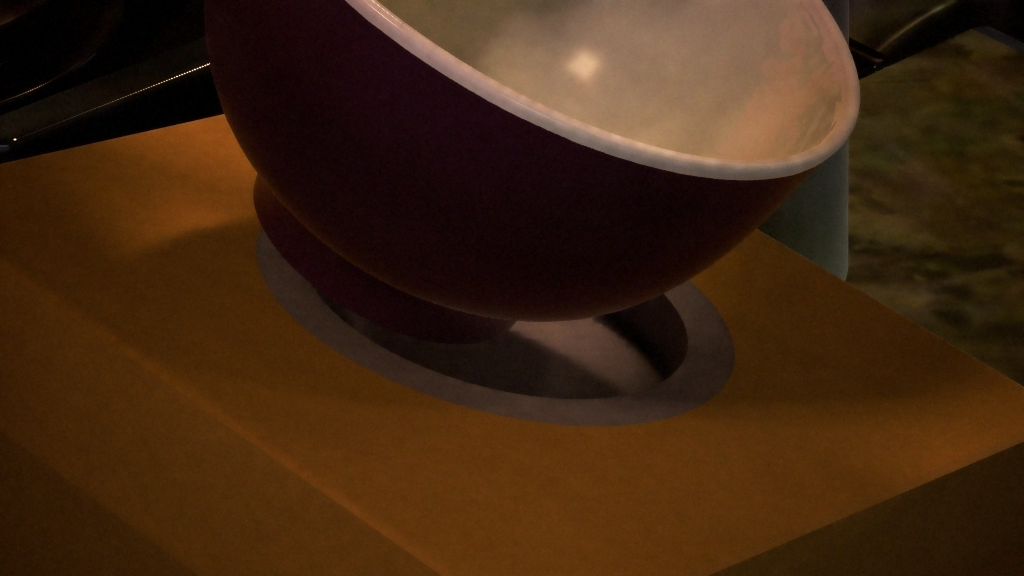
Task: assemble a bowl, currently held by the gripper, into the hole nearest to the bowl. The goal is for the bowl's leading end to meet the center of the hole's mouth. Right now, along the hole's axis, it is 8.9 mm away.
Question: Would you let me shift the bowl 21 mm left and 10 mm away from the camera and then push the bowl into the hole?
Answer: Not yet. That move goes the wrong way. Swing the bowl's tail end 13.1° left and 4.7° away from the camera, pivoting on its leading end. Move the bowl 21 mm right and 10 mm away from the camera. Then guide it straight in.
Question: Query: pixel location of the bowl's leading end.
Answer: (388, 244)
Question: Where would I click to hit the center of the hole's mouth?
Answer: (497, 296)
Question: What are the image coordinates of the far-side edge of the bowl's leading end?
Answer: (412, 176)
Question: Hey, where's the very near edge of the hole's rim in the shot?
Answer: (476, 385)
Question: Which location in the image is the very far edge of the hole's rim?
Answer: (516, 215)
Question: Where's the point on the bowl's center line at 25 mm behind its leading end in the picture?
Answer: (452, 133)
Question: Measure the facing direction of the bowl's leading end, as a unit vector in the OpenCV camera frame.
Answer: [-0.45, 0.75, 0.49]
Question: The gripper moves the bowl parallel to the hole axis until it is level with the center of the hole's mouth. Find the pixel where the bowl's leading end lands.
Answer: (377, 289)
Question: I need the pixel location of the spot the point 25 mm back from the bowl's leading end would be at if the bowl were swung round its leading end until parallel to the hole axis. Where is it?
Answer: (422, 116)
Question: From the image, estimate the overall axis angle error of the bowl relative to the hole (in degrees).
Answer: 13.9
